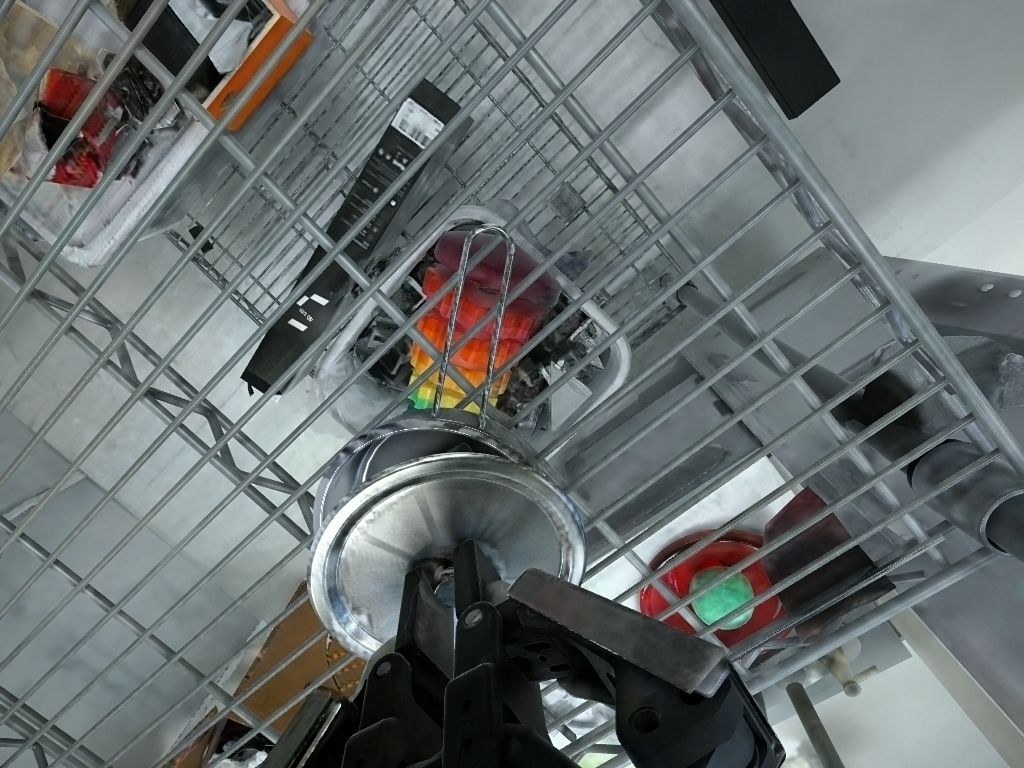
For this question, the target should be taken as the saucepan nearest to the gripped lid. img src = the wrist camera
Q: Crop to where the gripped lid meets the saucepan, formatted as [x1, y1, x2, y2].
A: [170, 238, 700, 768]
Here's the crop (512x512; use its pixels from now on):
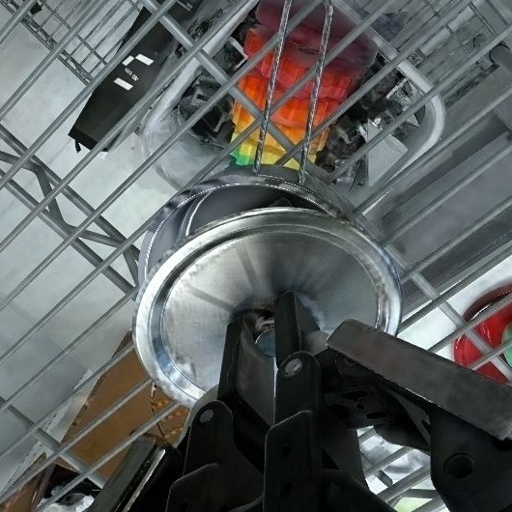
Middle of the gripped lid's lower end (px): (273, 321)
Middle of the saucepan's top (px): (255, 288)
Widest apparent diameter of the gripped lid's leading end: 272 px
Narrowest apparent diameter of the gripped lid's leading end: 209 px
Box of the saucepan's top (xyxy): [137, 176, 376, 385]
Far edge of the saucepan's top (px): (227, 380)
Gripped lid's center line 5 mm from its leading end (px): (274, 331)
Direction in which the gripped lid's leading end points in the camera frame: [-0.17, -0.39, 0.90]
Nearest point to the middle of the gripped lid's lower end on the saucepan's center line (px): (245, 317)
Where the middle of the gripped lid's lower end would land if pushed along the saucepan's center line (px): (281, 291)
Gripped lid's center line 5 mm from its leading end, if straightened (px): (271, 330)
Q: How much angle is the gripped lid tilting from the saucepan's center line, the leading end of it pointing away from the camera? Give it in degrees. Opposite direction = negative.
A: -1
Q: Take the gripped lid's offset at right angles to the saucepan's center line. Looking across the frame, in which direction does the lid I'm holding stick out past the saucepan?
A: To the right.
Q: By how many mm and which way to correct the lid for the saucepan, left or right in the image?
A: 10.5 mm left
